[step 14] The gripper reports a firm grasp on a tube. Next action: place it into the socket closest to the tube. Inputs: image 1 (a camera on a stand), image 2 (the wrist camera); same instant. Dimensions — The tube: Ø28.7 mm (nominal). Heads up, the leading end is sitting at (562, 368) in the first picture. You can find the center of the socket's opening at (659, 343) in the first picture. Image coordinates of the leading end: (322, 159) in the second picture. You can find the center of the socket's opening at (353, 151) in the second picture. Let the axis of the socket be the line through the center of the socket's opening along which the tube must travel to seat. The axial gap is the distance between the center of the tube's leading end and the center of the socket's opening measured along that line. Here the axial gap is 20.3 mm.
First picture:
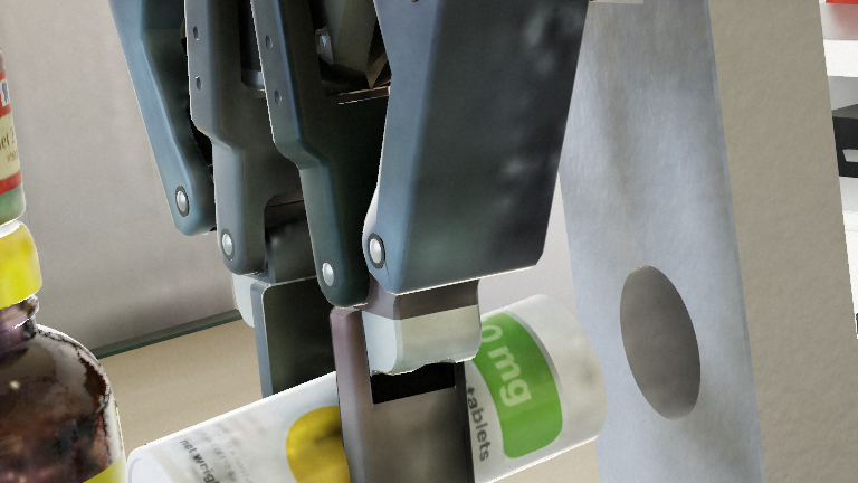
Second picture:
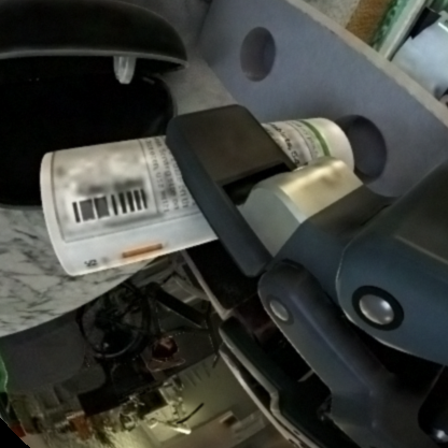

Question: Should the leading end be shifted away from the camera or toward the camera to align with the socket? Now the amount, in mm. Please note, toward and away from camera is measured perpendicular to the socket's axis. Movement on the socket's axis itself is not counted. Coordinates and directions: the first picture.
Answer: 0.6 mm toward
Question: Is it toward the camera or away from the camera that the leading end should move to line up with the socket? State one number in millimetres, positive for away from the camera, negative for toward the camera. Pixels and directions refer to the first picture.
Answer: -0.6
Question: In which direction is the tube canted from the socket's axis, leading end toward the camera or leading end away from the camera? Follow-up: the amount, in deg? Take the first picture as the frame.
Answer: 3.2 degrees away
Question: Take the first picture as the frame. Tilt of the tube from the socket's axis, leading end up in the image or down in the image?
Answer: up
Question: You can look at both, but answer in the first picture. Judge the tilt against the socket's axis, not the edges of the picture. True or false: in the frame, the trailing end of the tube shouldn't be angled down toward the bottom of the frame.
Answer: True
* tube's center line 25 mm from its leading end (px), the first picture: (447, 414)
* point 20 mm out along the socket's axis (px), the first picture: (564, 366)
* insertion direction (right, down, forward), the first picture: [0.90, -0.20, 0.38]
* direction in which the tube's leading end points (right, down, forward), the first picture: [0.85, -0.31, 0.44]
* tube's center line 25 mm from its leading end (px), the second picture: (260, 173)
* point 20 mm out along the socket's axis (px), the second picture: (322, 160)
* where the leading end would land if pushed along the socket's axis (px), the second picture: (353, 149)
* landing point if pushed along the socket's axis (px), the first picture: (658, 344)
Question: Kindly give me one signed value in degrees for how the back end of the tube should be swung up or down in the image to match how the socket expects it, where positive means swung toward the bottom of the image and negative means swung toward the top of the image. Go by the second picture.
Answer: +2.3°
